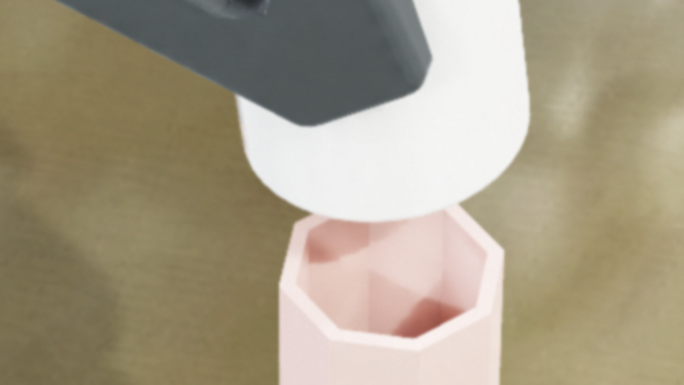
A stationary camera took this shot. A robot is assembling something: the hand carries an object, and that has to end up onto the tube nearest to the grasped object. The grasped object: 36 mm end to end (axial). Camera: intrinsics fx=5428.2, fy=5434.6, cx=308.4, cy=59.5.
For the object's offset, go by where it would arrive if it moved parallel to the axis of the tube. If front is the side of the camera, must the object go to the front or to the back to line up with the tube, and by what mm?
To the front, 5.7 mm.
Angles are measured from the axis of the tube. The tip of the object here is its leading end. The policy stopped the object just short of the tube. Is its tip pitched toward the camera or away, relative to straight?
Its tip is pitched toward the camera.
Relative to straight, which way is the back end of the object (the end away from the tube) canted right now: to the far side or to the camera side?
Far side
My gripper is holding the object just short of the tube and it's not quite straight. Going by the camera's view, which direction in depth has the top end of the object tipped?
Away from the camera
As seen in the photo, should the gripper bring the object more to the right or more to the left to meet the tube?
It should bring it more to the right.
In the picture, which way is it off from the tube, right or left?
left
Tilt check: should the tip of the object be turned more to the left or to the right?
left
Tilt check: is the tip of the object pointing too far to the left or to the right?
right
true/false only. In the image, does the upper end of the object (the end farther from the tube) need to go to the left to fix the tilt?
false
